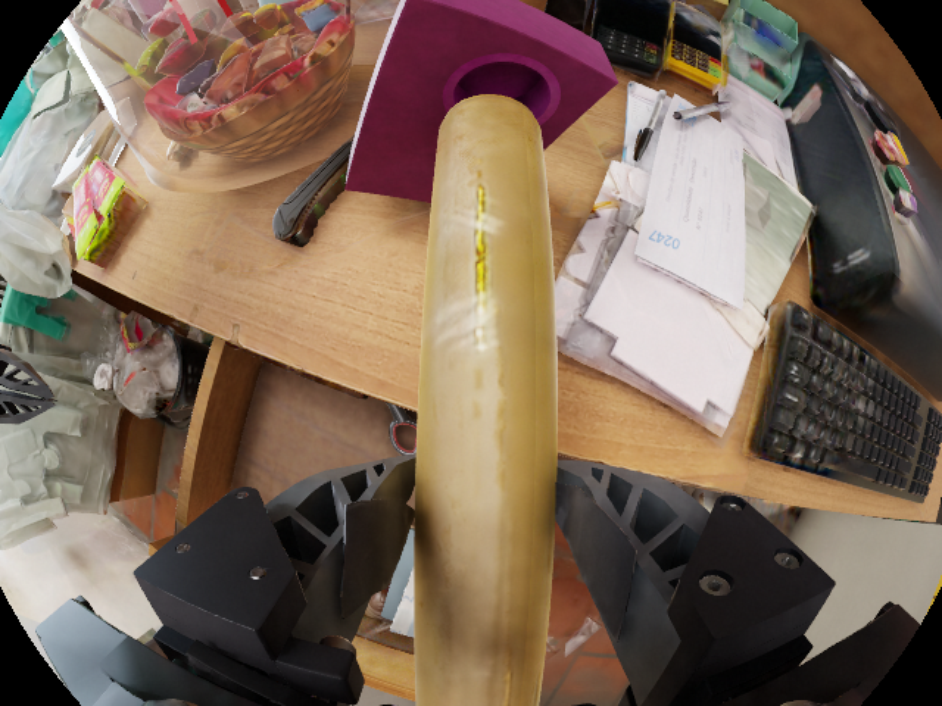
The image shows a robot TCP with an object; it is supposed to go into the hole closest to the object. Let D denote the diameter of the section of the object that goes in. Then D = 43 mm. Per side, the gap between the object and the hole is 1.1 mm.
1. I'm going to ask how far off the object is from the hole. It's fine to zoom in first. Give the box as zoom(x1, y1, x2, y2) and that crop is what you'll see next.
zoom(150, 20, 720, 590)
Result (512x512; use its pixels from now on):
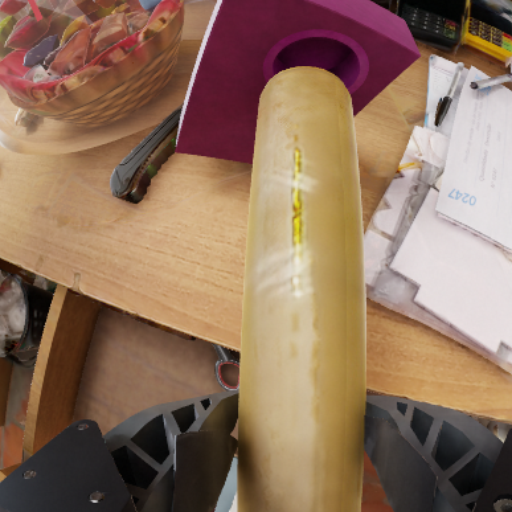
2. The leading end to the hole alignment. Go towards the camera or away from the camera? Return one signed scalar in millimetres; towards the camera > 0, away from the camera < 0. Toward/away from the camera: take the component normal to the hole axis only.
-1
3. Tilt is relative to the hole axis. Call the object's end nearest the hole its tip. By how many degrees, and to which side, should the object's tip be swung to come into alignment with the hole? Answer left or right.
3 degrees, left
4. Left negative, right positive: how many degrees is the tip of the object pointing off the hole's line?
3°
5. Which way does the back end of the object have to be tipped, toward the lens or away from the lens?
Away from the lens
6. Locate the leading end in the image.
(305, 98)
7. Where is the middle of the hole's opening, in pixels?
(316, 70)
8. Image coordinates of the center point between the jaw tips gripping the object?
(300, 413)
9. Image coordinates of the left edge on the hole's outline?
(272, 74)
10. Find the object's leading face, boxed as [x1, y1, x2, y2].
[263, 66, 347, 124]
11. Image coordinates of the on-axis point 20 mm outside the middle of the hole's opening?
(319, 96)
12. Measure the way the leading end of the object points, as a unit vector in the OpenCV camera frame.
[0.03, -0.98, 0.20]
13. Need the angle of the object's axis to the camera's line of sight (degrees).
43°
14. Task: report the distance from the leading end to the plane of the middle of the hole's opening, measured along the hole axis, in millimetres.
22 mm
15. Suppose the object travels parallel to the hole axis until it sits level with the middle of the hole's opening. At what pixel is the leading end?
(303, 69)
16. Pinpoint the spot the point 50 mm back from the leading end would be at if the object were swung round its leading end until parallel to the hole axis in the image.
(312, 185)
